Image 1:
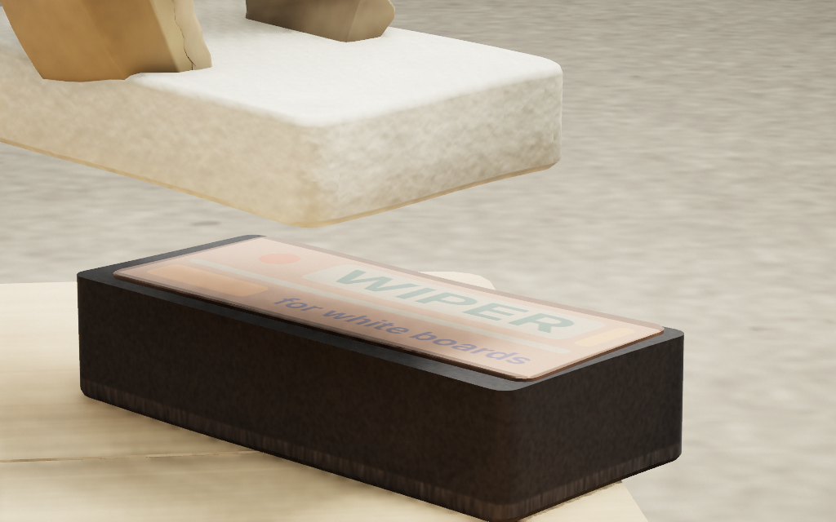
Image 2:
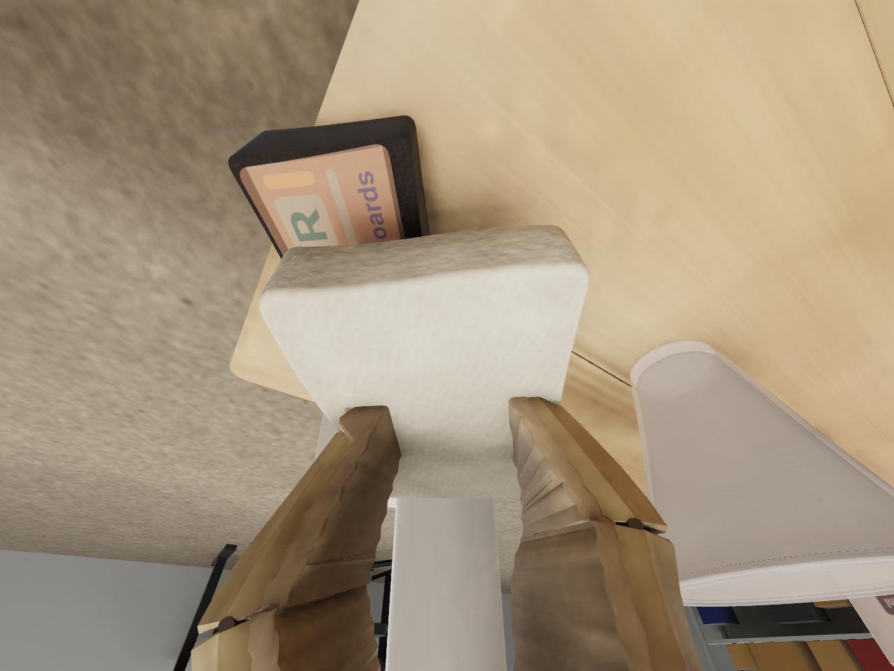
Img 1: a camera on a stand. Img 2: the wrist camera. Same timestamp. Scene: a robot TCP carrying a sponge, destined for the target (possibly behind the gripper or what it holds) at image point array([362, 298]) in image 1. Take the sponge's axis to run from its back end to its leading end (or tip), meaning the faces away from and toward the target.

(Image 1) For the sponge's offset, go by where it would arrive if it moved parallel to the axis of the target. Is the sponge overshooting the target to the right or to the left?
left

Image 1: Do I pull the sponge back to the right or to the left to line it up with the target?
right

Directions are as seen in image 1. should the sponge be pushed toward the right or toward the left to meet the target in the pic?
toward the right

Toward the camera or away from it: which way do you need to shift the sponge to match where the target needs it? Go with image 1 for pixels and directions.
Away

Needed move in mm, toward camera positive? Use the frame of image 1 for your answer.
-19.3 mm

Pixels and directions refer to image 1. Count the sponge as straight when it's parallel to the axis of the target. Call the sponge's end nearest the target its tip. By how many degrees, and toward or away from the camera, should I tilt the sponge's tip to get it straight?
2.9 degrees, toward the camera.
